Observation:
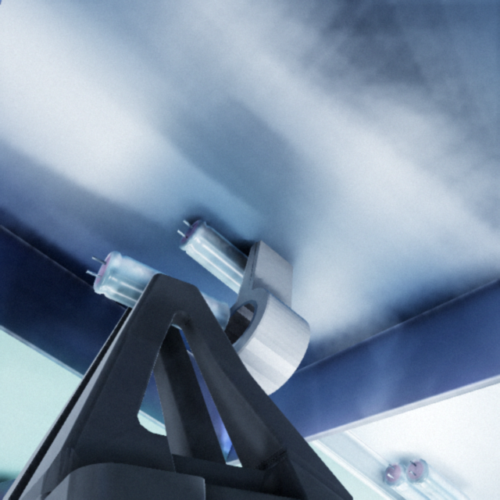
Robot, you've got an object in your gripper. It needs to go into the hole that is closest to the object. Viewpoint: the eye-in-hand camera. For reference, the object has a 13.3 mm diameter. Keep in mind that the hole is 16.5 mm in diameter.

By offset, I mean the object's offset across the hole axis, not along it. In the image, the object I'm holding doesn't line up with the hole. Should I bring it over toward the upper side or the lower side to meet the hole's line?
upper
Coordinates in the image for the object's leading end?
(219, 323)
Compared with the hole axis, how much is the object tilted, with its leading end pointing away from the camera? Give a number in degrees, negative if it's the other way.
+3
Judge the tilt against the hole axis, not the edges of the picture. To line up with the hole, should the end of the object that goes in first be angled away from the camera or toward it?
toward
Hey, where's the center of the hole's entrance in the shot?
(236, 325)
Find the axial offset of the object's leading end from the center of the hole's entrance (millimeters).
1.7 mm
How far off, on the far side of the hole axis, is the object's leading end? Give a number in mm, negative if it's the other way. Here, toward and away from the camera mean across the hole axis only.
+8.5
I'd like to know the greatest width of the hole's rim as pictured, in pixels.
55 px
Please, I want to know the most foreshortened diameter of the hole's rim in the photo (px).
20 px
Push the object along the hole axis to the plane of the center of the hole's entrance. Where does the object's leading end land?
(223, 326)
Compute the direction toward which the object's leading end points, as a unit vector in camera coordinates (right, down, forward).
[0.82, 0.43, 0.37]
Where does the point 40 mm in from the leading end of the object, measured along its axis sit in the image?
(104, 270)
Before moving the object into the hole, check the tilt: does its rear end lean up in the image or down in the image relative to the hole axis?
down
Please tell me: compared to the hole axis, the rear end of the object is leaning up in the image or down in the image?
down
